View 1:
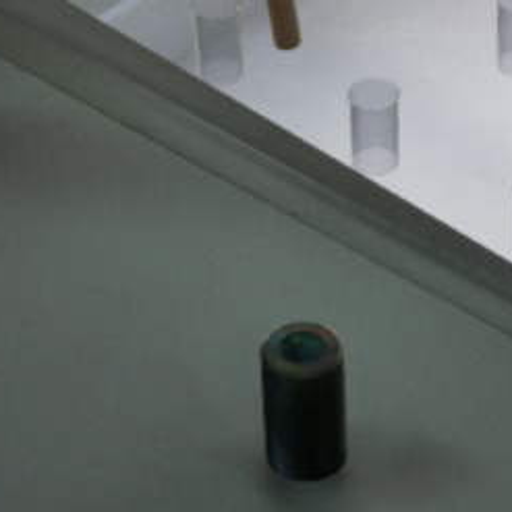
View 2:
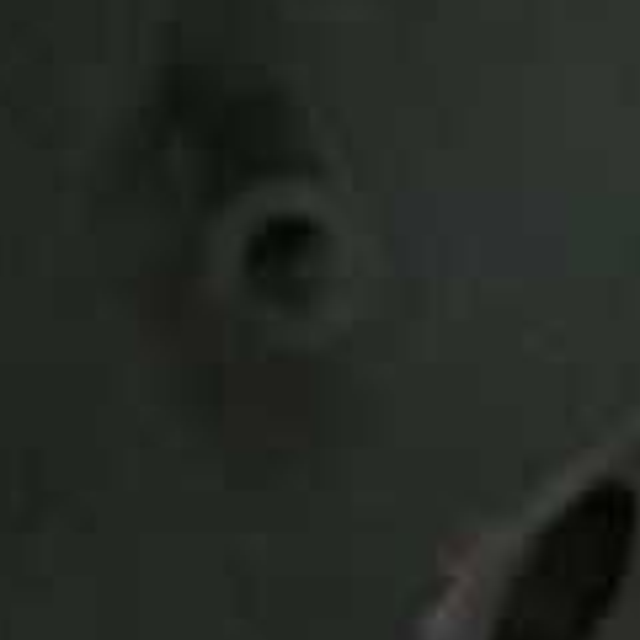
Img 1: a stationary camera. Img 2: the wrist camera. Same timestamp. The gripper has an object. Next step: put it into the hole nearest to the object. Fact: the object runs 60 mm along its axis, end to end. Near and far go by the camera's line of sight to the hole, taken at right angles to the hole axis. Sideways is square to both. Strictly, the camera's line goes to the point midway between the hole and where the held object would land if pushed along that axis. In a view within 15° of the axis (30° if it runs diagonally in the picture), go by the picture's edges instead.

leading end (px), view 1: [288, 44]
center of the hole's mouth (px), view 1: [302, 347]
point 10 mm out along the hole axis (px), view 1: [298, 267]
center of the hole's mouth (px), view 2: [290, 262]
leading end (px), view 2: [463, 542]
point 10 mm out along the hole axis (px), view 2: [323, 337]
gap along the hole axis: 34.4 mm
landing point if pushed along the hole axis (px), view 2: [324, 249]
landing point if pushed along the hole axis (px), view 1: [301, 335]
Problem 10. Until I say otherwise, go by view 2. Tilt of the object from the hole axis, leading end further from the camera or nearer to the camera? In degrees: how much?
7 degrees further
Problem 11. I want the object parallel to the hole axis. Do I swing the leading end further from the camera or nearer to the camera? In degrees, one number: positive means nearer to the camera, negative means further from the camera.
7
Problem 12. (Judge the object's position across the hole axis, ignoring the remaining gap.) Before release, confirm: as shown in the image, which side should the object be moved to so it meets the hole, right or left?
Left
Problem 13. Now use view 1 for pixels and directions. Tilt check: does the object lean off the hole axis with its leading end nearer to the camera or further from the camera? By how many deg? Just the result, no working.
10 degrees nearer
